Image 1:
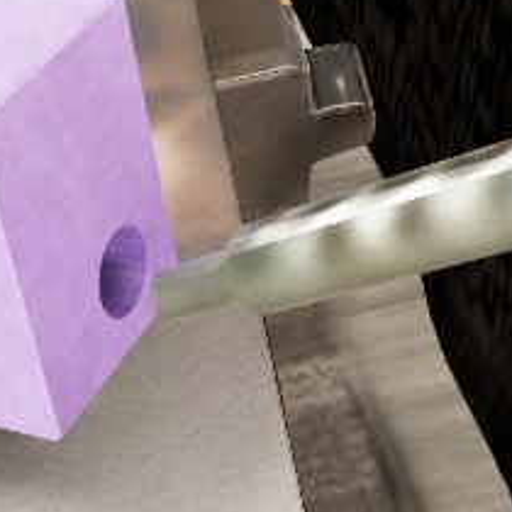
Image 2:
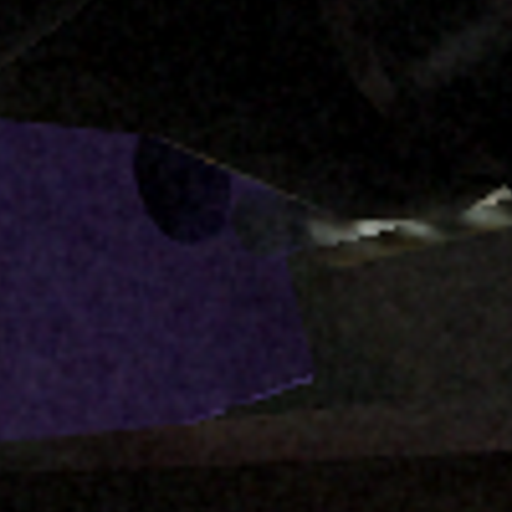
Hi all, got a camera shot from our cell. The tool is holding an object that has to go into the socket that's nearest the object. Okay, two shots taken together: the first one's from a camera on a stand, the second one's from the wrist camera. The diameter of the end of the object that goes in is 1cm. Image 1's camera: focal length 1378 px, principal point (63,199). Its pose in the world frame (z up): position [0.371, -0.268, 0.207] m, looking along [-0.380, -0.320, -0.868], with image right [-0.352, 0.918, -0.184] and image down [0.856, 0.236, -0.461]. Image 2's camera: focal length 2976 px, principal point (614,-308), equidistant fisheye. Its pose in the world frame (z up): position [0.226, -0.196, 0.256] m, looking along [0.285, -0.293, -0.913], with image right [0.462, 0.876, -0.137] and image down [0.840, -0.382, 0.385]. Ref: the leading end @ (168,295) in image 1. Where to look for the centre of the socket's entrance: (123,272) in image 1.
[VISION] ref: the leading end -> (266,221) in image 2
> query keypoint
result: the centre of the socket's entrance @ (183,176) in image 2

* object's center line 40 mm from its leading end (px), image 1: (481,204)
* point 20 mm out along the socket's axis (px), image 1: (275,296)
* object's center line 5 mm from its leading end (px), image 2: (292,213)
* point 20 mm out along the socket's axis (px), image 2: (368,131)
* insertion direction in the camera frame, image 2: [-0.81, 0.27, 0.51]
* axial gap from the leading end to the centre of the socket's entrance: 9.1 mm
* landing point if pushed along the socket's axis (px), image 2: (184,239)
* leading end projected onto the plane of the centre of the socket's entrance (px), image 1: (100,284)
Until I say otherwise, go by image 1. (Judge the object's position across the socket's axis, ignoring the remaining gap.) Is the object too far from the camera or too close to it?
Too close to the camera, by 5.0 mm.
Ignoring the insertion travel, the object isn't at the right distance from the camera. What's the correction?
Move it farther from the camera.
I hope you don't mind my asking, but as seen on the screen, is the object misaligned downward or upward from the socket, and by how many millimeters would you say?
Downward, 1.9 mm
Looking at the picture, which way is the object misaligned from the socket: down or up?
Down
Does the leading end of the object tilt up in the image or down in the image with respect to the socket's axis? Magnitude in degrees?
down, 20°
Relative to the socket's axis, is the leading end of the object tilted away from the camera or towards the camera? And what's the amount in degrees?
away, 14°
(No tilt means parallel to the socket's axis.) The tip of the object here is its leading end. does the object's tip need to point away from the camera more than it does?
no
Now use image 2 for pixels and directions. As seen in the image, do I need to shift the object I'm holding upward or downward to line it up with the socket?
upward
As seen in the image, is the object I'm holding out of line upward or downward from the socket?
downward
